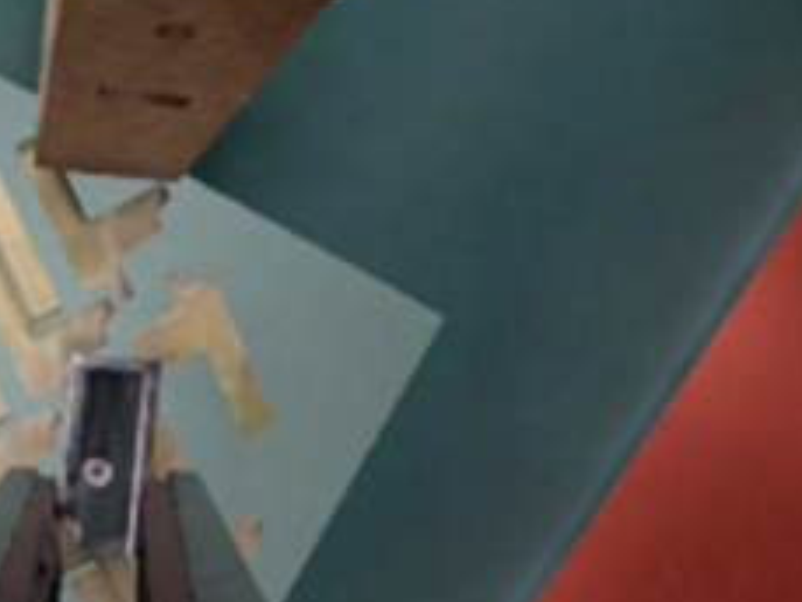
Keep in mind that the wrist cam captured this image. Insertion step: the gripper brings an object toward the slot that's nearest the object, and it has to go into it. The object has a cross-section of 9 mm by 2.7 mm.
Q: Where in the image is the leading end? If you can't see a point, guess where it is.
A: (117, 357)
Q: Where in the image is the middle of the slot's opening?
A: (143, 97)
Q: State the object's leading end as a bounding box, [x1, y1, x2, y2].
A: [72, 351, 162, 361]
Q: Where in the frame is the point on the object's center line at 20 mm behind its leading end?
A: (100, 546)
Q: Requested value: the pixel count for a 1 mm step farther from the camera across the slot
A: 3.5
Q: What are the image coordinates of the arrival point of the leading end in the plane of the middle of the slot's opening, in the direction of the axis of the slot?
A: (144, 86)
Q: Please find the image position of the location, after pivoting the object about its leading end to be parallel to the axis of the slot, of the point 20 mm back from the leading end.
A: (98, 546)
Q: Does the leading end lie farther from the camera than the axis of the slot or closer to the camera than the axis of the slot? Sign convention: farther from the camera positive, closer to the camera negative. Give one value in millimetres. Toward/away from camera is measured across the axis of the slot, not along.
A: -3.1
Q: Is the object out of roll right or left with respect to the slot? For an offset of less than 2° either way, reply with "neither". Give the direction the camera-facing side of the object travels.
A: Right
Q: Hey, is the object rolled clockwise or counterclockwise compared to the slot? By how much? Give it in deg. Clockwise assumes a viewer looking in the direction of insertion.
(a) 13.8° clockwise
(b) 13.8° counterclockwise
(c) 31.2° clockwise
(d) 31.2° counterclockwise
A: a
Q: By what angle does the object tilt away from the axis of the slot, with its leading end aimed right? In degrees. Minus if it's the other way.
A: -0.6
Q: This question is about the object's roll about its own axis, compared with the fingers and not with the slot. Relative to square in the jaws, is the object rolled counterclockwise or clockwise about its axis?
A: Clockwise
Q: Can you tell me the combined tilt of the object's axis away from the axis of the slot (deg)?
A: 0.8°
